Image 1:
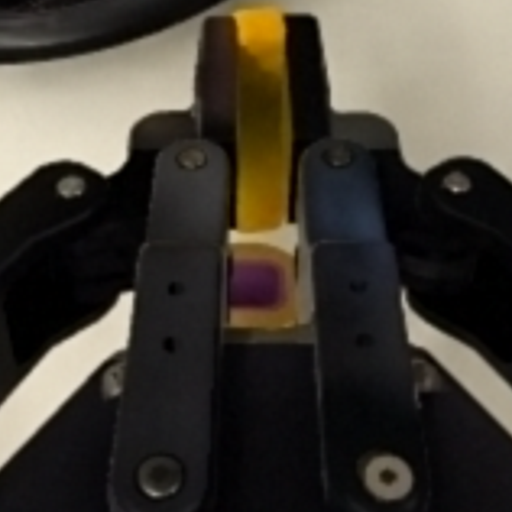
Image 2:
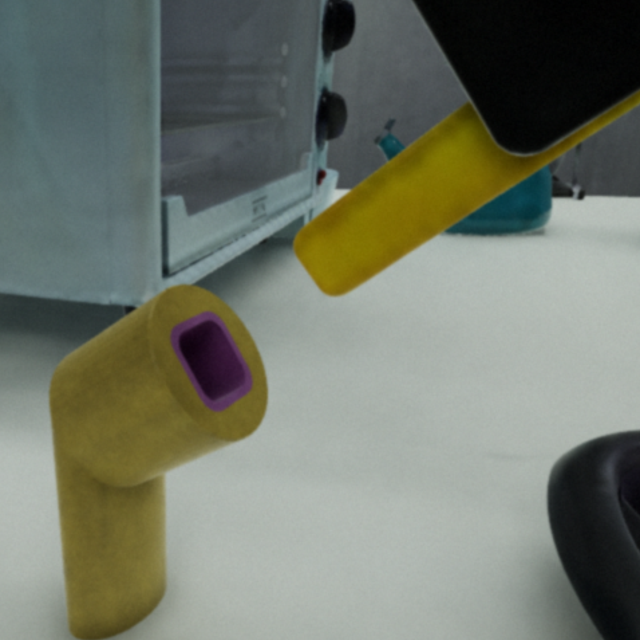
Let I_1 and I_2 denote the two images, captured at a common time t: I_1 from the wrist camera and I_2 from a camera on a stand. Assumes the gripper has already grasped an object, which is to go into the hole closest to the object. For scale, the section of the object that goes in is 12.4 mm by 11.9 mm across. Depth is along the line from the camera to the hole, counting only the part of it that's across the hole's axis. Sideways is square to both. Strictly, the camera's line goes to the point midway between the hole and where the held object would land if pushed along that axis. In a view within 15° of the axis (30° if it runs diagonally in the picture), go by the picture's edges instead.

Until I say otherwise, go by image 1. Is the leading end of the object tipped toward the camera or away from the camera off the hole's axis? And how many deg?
Away, 4°

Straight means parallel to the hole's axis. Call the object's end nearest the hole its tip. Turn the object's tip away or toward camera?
toward

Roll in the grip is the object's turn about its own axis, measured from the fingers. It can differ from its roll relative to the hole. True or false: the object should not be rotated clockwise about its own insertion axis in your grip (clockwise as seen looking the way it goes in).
False

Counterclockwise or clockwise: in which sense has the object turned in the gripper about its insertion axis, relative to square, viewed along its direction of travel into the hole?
Counterclockwise

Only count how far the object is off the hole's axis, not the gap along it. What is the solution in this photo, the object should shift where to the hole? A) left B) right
A

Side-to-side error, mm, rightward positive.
0.7 mm

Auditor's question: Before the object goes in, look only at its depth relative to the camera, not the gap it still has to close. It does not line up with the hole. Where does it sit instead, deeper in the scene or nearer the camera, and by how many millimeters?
Nearer the camera, 5.1 mm

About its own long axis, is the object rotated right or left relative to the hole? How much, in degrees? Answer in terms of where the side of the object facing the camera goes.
Right, 7°

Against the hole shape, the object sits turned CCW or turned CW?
CCW
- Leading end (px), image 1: (255, 218)
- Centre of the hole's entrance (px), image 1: (249, 285)
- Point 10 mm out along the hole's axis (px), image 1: (250, 254)
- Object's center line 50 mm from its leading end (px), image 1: (260, 35)
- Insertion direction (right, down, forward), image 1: [-0.04, 0.84, 0.55]
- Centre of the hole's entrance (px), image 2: (213, 359)
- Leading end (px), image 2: (315, 266)
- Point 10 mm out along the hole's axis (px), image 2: (255, 336)
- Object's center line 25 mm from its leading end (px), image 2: (462, 162)
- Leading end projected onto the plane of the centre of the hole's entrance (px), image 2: (198, 335)
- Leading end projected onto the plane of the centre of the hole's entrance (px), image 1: (251, 301)
